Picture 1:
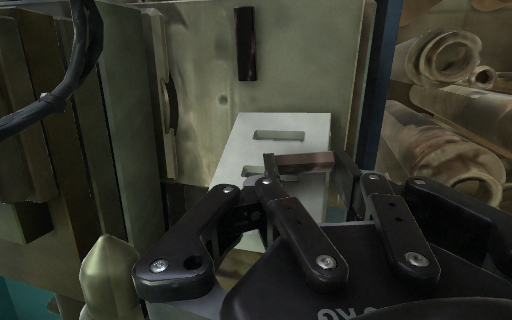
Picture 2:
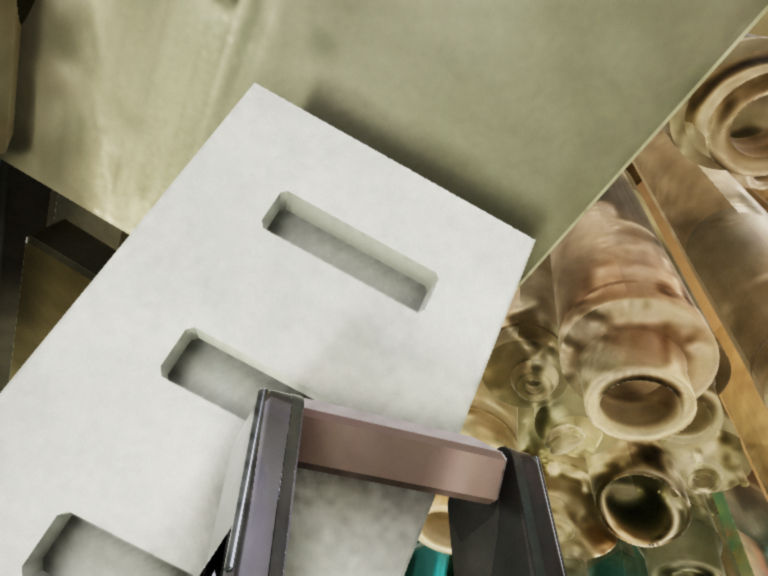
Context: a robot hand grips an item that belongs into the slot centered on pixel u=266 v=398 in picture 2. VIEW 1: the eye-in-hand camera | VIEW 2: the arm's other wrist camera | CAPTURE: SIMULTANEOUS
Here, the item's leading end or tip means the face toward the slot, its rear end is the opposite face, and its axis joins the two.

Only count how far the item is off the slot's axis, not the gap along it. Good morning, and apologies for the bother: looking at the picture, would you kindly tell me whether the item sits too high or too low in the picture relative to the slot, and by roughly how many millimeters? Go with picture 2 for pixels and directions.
Too low, by 7.6 mm
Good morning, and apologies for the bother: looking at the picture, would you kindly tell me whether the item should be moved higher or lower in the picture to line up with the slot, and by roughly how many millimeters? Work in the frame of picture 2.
Higher, by 7.6 mm
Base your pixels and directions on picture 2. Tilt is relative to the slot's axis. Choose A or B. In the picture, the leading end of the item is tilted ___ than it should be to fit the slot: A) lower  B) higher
B
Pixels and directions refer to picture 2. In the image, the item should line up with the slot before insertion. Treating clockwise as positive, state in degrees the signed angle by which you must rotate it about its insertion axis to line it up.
+15°
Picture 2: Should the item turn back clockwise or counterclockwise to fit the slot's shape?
clockwise
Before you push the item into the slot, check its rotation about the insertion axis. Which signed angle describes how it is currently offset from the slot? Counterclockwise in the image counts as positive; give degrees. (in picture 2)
+15°
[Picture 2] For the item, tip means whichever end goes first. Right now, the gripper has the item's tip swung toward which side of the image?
Left
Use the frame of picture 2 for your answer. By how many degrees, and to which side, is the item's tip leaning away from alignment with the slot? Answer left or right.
5 degrees, left
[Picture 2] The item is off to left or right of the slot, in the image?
Right
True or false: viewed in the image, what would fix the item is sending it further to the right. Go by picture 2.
False
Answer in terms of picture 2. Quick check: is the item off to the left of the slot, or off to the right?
It's off to the right.
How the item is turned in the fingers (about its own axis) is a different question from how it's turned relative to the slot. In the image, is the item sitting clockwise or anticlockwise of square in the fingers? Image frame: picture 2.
anticlockwise
